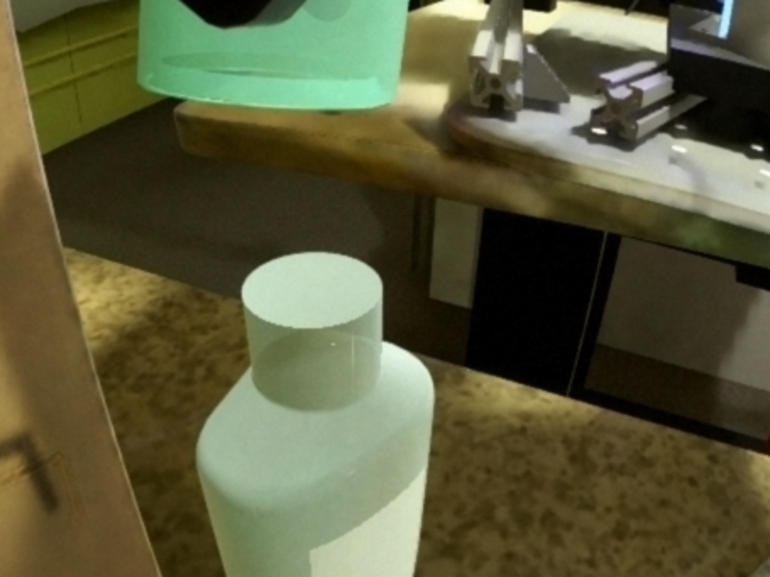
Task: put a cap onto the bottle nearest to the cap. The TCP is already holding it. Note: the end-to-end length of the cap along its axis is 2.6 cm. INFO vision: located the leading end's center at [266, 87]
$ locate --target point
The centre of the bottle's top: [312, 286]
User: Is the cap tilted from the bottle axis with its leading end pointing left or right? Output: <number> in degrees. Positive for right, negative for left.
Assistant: -7

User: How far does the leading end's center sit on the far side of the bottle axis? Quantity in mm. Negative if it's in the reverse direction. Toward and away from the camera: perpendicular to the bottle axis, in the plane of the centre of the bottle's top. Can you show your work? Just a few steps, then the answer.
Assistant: Leading end at [266, 87], bottle at [312, 286]
Gap along the axis ≈ 29.0 mm
Pushed straight on, it lands at [285, 352]
Its miss has a component of 64.0 px to the near side
Scale that way ≈ 4.92 px/mm
Offset = 64.0 / 4.92 = 13.0 mm
Answer: -13.0

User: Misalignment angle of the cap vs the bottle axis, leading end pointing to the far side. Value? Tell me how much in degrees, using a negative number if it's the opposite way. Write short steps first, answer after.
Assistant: If it were straight, the cap would be seen about 75° from end-on
It's seen about 82° from end-on
Its rear end leans 82 - 75 = 7° to the far side, so its leading end points to the near side
Answer: -7
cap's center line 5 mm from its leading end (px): [271, 31]
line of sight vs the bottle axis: 58°
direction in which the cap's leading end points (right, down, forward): [-0.10, 0.88, 0.46]
